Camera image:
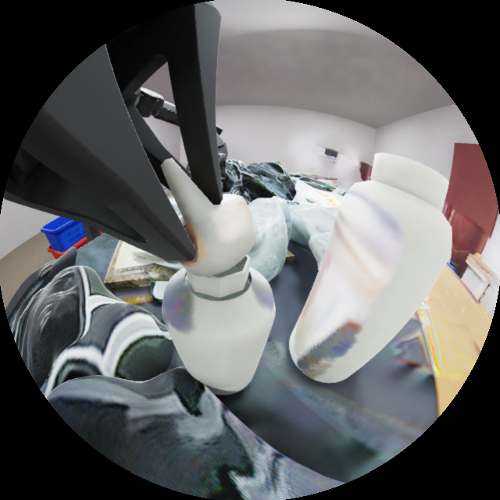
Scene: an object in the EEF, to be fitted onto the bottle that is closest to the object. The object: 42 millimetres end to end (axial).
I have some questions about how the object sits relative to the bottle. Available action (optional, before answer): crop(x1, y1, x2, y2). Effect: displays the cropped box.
crop(120, 110, 310, 300)
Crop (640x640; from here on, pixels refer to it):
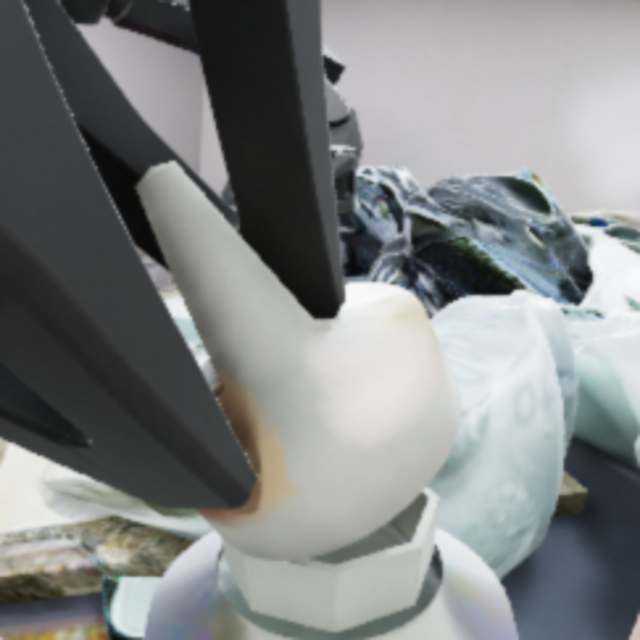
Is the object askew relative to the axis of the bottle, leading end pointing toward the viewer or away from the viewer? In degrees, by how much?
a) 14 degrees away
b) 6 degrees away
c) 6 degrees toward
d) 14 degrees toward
a
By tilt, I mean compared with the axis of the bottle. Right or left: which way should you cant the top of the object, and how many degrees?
Right, 27 degrees
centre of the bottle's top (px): (328,499)
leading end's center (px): (329,444)
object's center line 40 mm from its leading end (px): (158,180)
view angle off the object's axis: 54 degrees
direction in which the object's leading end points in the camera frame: [0.34, 0.63, 0.70]
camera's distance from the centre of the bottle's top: 8.3 cm
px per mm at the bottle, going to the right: 7.1
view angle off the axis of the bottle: 57 degrees
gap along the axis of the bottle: 8.7 mm
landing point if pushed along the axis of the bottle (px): (329,500)
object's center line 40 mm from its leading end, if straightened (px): (342,127)
